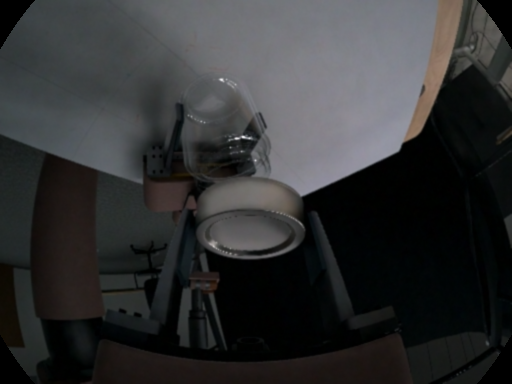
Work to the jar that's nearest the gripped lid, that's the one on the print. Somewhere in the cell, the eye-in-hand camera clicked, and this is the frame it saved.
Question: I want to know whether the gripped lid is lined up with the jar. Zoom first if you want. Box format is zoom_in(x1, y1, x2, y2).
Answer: zoom_in(170, 100, 350, 280)
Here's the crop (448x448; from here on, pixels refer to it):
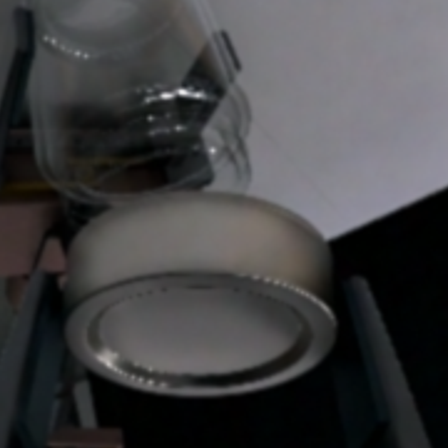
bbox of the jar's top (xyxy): [67, 147, 252, 244]

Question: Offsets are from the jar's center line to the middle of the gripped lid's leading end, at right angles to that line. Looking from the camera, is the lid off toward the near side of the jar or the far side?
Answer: Near side

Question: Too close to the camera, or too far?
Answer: Too close.
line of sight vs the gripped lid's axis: 57 degrees
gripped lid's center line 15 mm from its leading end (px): (199, 329)
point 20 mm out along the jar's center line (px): (176, 260)
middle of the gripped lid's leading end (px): (199, 281)
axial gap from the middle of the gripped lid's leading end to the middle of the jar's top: 31.8 mm
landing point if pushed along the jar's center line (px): (171, 182)
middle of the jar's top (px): (161, 202)
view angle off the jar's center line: 64 degrees

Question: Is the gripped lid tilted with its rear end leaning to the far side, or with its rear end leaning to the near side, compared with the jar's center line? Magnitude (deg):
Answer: 18 degrees to the near side

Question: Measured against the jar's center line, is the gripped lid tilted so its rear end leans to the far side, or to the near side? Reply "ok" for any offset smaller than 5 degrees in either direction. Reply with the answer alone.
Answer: near side
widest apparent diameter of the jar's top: 190 px
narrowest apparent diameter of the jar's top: 86 px
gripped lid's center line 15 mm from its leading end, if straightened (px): (214, 332)
